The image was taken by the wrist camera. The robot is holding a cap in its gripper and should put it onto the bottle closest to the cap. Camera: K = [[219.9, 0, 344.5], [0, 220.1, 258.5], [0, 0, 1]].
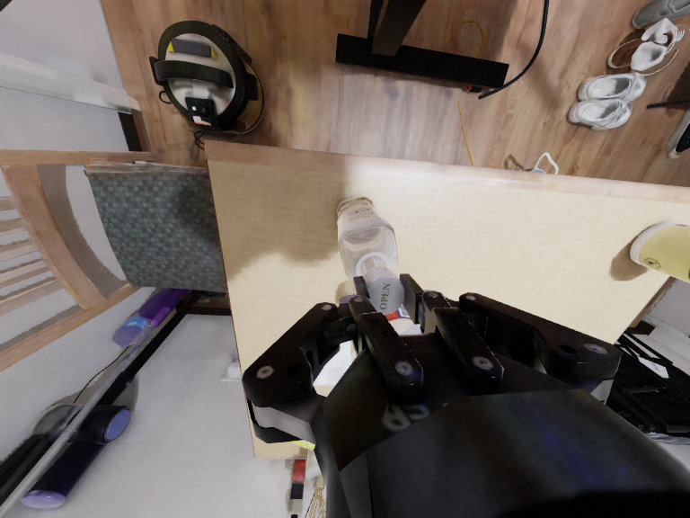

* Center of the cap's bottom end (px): (379, 285)
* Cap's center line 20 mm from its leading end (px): (384, 295)
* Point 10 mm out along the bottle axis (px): (380, 287)
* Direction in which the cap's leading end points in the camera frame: [-0.03, -0.24, 0.97]
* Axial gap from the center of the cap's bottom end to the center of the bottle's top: 4 mm
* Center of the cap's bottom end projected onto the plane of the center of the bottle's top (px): (378, 283)
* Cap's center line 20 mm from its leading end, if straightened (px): (384, 300)

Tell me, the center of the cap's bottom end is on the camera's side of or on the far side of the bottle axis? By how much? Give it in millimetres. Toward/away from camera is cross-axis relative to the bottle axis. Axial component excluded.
Far side, 3 mm

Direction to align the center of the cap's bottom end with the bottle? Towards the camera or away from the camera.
Towards

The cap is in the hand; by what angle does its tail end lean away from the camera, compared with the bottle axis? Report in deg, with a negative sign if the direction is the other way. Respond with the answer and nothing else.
-11

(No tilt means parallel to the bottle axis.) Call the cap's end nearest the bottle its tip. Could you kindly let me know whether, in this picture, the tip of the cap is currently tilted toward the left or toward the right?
The tip is tilted toward the left.
